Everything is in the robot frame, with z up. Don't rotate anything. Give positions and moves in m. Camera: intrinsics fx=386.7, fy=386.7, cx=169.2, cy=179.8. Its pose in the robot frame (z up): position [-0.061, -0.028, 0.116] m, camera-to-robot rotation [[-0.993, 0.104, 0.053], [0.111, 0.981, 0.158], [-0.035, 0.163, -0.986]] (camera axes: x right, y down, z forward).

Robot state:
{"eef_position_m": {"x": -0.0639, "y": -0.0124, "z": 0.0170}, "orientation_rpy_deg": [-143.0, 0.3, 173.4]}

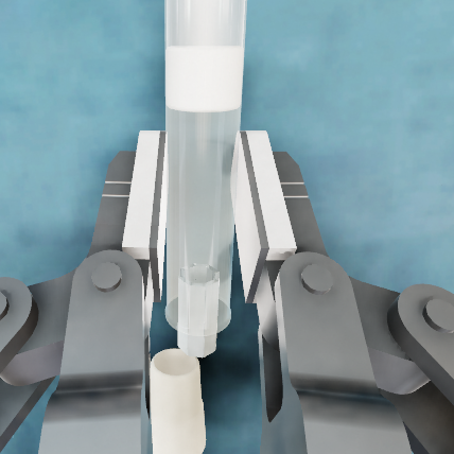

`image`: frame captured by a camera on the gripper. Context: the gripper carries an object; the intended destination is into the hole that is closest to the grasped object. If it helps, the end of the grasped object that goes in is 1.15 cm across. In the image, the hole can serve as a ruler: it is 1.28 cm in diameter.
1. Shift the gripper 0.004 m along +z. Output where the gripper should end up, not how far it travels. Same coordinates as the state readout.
{"x": -0.0639, "y": -0.0124, "z": 0.0210}
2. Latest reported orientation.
[-143.0, 0.3, 173.4]
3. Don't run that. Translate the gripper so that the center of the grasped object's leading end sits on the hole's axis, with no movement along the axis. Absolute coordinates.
{"x": -0.0572, "y": -0.0132, "z": 0.0208}
